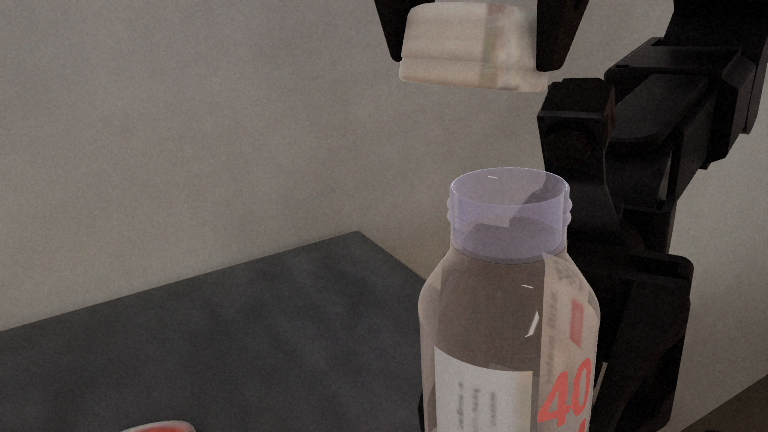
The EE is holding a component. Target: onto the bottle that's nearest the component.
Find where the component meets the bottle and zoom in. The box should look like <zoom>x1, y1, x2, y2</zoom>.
<zoom>250, 0, 620, 370</zoom>
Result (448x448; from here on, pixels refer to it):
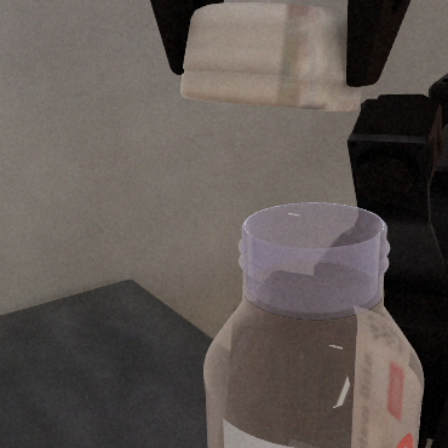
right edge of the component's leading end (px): (357,112)
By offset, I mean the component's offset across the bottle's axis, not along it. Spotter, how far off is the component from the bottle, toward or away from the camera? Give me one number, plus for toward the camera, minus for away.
-4 mm
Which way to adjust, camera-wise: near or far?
Near.
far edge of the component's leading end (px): (268,104)
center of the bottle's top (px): (312,223)
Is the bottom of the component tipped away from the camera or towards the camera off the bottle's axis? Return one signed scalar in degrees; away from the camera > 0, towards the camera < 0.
-9
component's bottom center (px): (267,105)
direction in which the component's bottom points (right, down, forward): [-0.08, 0.96, 0.26]
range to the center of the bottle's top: 16.0 cm
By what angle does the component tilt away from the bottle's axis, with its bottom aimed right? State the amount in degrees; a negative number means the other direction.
-7
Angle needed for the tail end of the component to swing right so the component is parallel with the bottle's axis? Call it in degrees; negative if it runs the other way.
-7
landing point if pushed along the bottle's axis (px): (268,219)
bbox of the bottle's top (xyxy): [241, 202, 386, 249]
